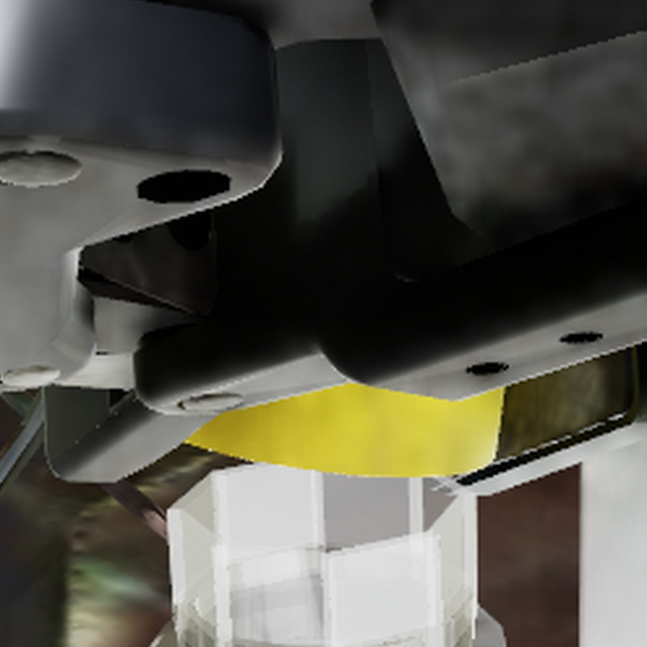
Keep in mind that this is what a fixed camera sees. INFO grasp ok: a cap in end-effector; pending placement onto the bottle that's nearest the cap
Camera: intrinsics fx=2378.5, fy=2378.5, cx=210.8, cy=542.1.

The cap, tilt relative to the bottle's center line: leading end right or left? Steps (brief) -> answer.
Leading end at (316,433)
10 mm back along its center line: (330,331)
If it were straight, that would be at (313,333)
The difference has a component of 17.0 px right
At about 10.51 px/mm, that's 17.0 / 10.51 = 1.6 mm
Its rear end leans asin(1.6 / 10) = 9° that way, so its leading end points left
Answer: Left
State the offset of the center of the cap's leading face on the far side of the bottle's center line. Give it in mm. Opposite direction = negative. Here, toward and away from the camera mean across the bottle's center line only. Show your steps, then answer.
Leading end at (316,433), bottle at (320,500)
Gap along the axis ≈ 4.8 mm
Pushed straight on, it lands at (318,479)
Its miss has a component of 20.6 px farther from the camera
Scale that way ≈ 3.47 px/mm
Offset = 20.6 / 3.47 = 5.9 mm
Answer: 5.9
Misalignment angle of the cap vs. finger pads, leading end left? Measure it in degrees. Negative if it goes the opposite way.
-1
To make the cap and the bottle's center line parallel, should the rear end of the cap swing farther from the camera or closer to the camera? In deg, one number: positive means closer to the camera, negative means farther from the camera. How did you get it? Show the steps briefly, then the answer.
Leading end at (316,433)
10 mm back along its center line: (330,331)
If it were straight, that would be at (313,333)
The difference has a component of 3.0 px farther from the camera
At about 2.85 px/mm, that's 3.0 / 2.85 = 1.1 mm
Its rear end leans asin(1.1 / 10) = 6° that way, so its leading end points closer to the camera
Answer: 6
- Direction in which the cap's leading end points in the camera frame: [-0.12, 0.96, 0.25]
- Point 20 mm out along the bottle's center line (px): (314,295)
